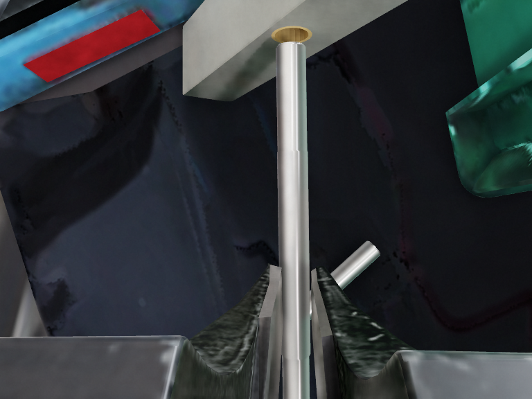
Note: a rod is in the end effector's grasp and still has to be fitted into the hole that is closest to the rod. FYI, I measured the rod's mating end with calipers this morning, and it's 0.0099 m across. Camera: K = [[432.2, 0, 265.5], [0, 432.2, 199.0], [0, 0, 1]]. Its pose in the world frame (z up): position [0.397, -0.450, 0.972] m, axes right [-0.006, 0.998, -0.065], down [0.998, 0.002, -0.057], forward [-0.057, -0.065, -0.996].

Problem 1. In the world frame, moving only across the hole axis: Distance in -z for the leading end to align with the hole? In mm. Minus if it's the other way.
3

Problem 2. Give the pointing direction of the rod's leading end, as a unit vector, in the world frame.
[-0.99, -0.02, 0.12]

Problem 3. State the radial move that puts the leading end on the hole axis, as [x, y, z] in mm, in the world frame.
[0.0, 0.3, -3.4]

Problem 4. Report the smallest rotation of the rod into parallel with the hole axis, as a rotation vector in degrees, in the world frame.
[0, -7, 0]

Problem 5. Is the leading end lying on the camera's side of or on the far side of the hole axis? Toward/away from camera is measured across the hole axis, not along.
Camera's side

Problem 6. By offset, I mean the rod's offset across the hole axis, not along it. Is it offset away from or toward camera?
Toward

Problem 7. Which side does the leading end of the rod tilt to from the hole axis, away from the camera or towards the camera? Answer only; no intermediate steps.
Towards

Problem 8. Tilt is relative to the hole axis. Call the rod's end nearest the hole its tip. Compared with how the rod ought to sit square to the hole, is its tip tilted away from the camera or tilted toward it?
Toward it

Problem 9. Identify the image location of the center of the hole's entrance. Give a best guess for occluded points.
[291, 35]

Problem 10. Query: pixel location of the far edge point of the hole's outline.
[291, 42]

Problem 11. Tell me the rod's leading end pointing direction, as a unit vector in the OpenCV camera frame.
[-0.02, -1.00, -0.06]

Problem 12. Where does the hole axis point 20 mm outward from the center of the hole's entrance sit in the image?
[292, 93]

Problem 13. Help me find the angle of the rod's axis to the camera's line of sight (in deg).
74°

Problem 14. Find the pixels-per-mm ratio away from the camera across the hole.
1.3

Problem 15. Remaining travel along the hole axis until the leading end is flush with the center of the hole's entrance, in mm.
5 mm

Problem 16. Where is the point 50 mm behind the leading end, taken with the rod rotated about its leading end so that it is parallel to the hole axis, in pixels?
[292, 196]

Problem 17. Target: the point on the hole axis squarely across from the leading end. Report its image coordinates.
[291, 49]

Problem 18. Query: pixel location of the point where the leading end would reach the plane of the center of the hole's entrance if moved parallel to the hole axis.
[290, 30]
